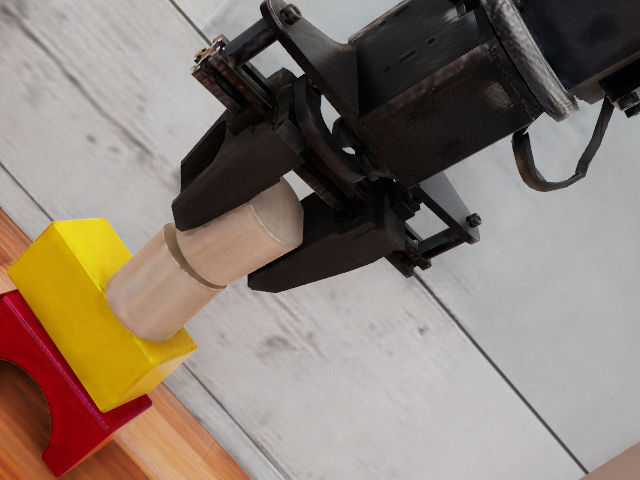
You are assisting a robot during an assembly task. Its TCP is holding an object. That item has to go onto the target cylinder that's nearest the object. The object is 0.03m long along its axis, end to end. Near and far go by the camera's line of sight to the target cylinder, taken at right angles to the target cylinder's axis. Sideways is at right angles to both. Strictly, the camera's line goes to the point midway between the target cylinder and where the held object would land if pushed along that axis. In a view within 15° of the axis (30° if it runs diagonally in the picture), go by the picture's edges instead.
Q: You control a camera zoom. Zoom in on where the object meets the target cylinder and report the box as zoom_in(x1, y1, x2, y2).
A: zoom_in(170, 170, 350, 350)
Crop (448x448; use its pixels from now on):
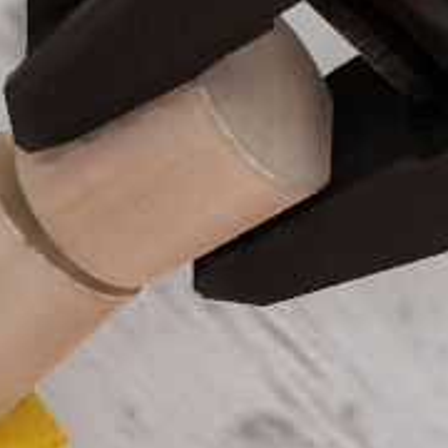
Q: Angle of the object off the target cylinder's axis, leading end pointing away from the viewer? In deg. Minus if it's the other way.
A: 11
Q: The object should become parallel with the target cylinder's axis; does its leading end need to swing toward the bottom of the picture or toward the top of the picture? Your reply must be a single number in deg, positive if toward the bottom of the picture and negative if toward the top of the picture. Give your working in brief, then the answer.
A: Leading end at [94, 187]
30 mm back along its center line: [267, 83]
If it were straight, that would be at [255, 38]
The difference has a component of 41.1 px toward the bottom of the picture
At about 8.11 px/mm, that's 41.1 / 8.11 = 5.1 mm
Its tail end leans asin(5.1 / 30) = 10° that way, so its leading end points toward the top of the picture
So: 10
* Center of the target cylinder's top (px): [68, 211]
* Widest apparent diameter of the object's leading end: 224 px
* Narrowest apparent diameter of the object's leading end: 129 px
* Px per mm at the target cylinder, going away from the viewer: 3.4
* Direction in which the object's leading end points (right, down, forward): [-0.78, 0.43, 0.46]
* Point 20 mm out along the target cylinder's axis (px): [172, 115]
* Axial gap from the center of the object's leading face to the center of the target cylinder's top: 5.2 mm
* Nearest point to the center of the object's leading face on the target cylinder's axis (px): [94, 187]
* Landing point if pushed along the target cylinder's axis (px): [67, 211]
